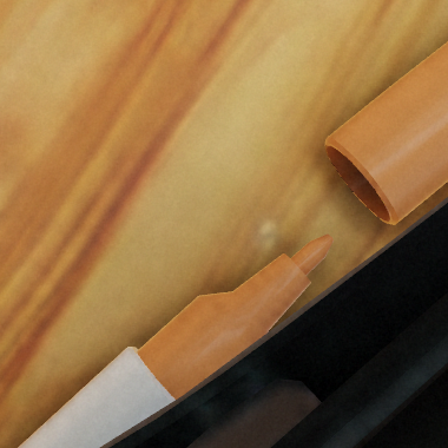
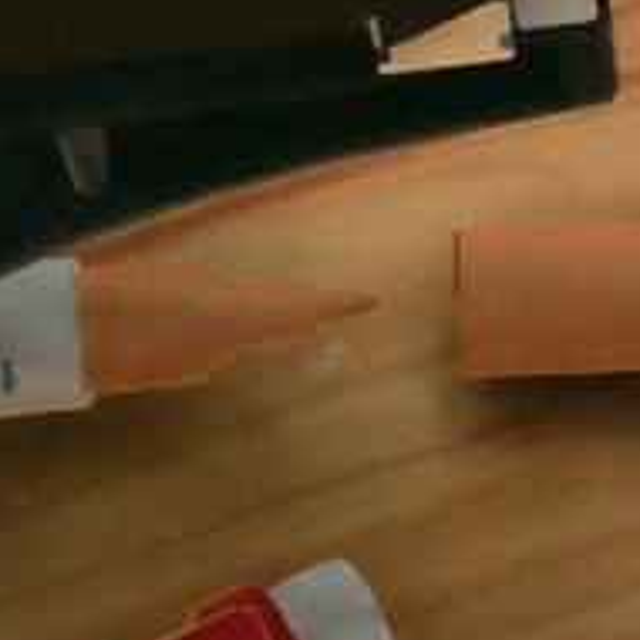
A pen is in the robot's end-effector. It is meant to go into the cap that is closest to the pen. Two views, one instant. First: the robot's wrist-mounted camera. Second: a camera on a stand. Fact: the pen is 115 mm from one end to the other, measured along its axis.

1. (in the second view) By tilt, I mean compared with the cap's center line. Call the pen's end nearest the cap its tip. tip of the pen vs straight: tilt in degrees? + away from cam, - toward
+2°
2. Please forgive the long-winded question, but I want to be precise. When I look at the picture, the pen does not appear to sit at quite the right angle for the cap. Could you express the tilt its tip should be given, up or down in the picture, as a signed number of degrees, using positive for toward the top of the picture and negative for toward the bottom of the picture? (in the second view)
-4°
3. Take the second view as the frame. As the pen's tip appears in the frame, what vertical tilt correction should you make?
Tip tilted down
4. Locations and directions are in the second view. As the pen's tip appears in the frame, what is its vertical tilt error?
Tip tilted up
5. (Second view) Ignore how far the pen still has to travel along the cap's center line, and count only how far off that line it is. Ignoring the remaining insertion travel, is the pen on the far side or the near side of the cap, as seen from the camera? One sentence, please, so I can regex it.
It is on the near side.
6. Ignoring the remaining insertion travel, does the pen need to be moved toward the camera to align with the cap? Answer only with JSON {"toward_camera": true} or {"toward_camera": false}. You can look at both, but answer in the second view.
{"toward_camera": false}
